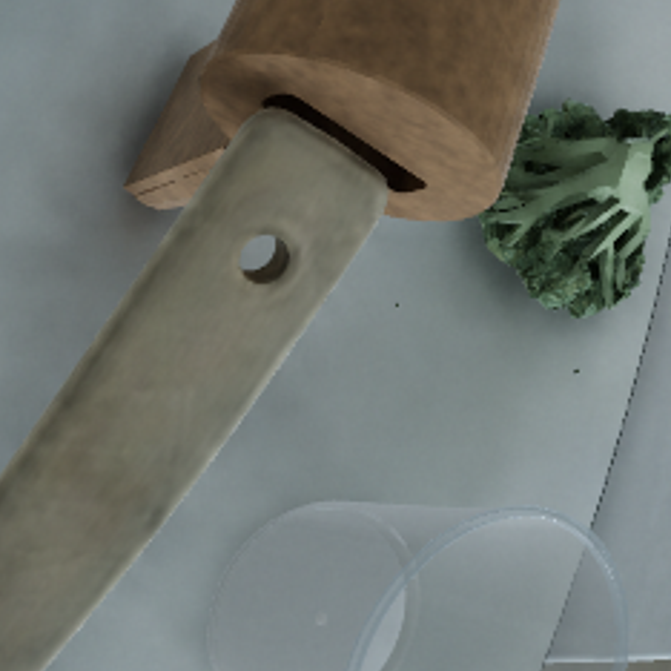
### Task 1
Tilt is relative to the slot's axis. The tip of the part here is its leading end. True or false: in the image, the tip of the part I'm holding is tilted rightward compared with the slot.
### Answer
True

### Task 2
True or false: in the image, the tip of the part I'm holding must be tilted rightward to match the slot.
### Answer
False

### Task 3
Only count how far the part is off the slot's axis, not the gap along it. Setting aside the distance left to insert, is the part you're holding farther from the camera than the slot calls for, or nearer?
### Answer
Nearer

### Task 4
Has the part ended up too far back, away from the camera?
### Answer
No

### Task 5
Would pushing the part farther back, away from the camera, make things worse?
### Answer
No

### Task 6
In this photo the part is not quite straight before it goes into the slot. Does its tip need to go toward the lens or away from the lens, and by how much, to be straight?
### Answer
Away from the lens, 22°

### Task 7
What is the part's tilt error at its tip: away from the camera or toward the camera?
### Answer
The tip is off by 22° toward the camera.

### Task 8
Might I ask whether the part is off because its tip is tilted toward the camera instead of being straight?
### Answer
Yes

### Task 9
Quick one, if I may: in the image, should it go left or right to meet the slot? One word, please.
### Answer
right

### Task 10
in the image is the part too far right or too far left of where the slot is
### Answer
too far left
